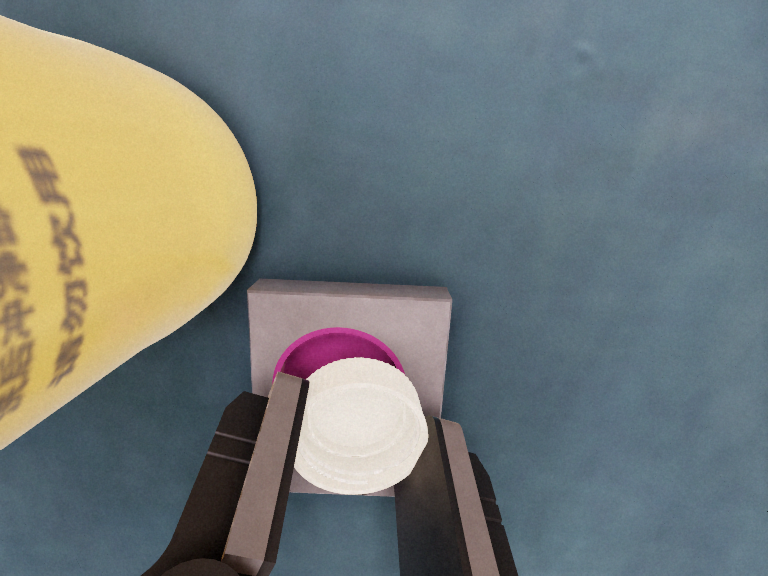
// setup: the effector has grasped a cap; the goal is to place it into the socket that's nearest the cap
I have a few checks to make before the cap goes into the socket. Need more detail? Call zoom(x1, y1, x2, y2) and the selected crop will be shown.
zoom(210, 270, 510, 570)
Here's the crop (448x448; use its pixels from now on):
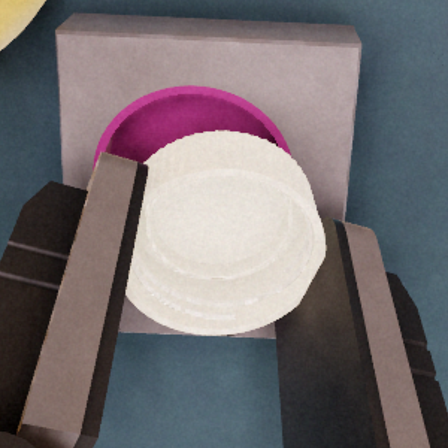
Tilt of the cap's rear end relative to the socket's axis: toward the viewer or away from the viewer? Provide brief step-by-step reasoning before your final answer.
If it were straight, the cap would be seen about 33° from end-on
It's seen about 39° from end-on
Its rear end leans 39 - 33 = 6° away from the viewer, so its leading end points toward the viewer
So: Away
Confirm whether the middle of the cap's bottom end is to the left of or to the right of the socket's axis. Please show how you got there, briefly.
Leading end at [219, 207], socket at [193, 179]
Gap along the axis ≈ 7.3 mm
Pushed straight in, it lands at [222, 182]
Its miss has a component of 28.6 px to the right
Scale that way ≈ 6.0 px/mm
Offset = 28.6 / 6.0 = 4.8 mm
So: Right
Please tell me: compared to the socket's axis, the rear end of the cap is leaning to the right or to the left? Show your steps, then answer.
Leading end at [219, 207]
10 mm back along its center line: [220, 253]
If it were straight, that would be at [214, 247]
The difference has a component of 7.4 px to the right
At about 7.1 px/mm, that's 7.4 / 7.1 = 1.0 mm
Its rear end leans asin(1.0 / 10) = 6° that way, so its leading end points to the left
So: Right
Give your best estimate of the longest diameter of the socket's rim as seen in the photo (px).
184 px
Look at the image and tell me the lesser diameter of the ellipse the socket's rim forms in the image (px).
162 px
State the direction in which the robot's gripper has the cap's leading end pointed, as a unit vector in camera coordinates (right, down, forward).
[-0.08, -0.39, 0.92]
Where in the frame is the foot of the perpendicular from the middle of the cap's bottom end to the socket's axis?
[188, 203]
